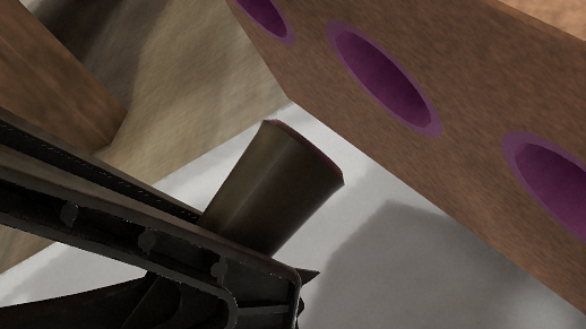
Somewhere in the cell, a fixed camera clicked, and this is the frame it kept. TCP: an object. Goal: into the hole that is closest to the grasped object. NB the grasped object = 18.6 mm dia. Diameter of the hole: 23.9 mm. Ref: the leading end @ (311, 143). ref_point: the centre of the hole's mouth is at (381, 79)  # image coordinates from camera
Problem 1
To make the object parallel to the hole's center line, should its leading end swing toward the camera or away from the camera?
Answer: Away

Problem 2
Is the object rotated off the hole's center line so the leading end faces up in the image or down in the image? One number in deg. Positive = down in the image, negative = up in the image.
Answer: -7
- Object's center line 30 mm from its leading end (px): (205, 273)
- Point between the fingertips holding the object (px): (266, 284)
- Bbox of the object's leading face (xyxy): [273, 112, 349, 173]
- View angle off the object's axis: 84°
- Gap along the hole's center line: 17.6 mm
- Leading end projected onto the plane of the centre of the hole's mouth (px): (380, 77)
